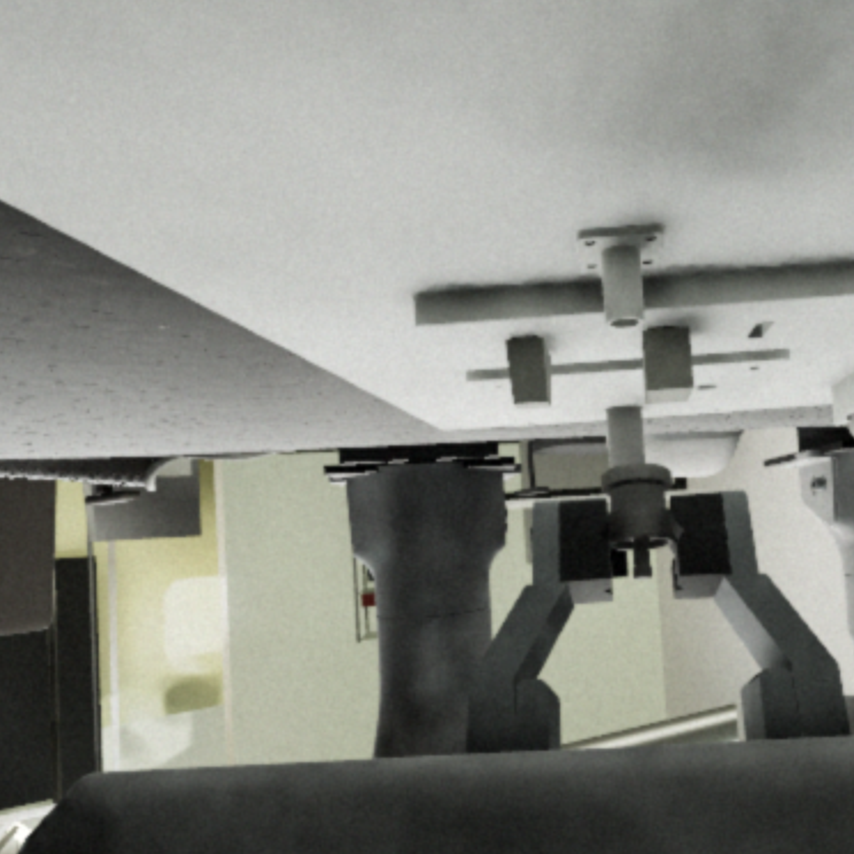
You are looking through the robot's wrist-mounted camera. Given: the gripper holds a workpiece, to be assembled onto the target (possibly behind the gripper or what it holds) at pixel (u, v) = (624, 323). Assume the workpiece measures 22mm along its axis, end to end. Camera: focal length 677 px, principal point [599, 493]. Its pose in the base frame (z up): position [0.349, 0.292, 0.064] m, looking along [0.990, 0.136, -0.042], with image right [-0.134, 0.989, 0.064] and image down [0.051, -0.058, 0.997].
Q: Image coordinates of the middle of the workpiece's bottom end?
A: [635, 474]
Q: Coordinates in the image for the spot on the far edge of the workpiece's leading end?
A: [636, 484]
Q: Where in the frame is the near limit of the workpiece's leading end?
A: [635, 462]
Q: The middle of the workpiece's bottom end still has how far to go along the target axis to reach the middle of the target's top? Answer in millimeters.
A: 32.0 mm
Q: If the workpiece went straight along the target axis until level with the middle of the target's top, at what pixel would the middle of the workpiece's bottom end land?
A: [625, 322]
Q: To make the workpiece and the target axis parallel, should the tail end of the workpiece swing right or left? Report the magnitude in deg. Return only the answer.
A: 0°
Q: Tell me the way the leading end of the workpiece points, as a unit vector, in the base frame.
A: [0.24, 0.05, -0.97]
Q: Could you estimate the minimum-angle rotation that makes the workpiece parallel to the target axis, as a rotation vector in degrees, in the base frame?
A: [-3, 14, 0]
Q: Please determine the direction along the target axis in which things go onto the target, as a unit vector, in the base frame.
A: [0.00, 0.00, -1.00]
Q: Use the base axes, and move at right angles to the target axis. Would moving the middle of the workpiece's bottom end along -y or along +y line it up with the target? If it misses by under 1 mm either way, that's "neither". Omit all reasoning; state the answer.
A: neither
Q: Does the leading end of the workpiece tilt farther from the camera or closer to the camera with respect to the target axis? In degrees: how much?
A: Farther, 14°
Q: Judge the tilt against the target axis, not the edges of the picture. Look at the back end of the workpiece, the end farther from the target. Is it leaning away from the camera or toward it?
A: Toward it
